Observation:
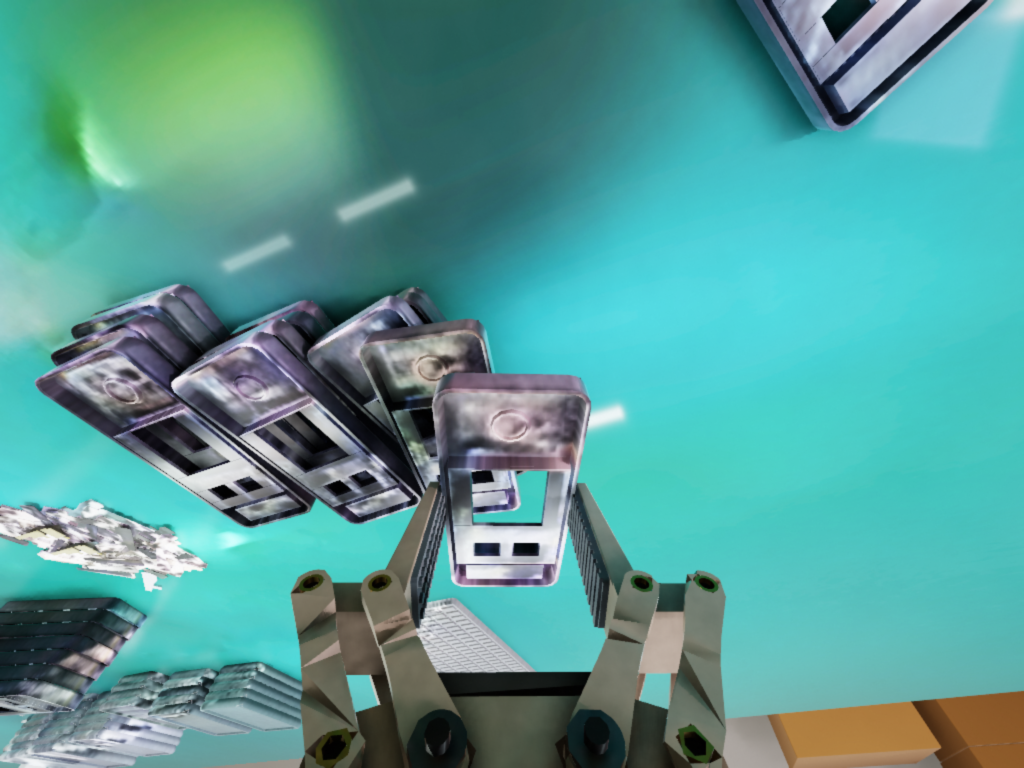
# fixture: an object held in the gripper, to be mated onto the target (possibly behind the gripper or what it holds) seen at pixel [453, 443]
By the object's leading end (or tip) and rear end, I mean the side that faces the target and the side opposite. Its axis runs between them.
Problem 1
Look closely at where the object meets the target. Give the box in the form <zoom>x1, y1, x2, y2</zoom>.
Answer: <zoom>280, 250, 710, 680</zoom>
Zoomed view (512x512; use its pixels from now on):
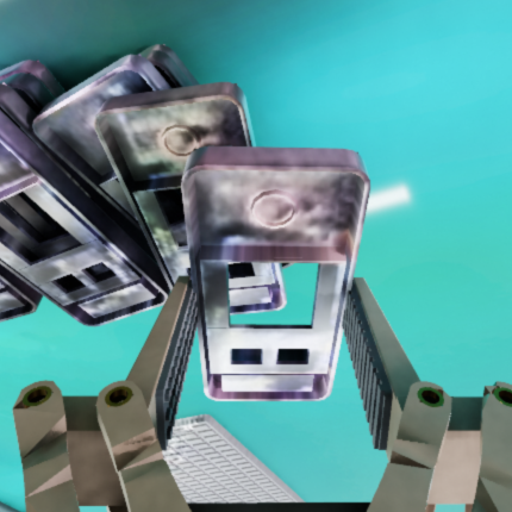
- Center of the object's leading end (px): (271, 284)
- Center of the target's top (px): (206, 230)
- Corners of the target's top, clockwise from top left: (84, 112), (240, 91), (289, 311), (183, 320)
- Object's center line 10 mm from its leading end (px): (271, 305)
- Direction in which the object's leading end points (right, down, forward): [-0.02, -0.57, 0.82]

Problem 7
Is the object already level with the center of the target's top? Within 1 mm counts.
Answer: No
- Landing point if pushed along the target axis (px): (271, 230)

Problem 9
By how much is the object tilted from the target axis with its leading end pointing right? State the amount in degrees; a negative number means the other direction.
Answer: -0.1

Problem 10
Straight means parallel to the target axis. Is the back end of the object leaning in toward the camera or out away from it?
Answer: toward

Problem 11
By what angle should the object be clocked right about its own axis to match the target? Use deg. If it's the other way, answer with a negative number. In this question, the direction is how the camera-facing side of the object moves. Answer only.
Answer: -10.3

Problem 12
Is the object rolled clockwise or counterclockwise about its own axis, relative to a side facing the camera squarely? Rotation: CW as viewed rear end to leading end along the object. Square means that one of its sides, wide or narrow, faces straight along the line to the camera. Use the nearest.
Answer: Clockwise
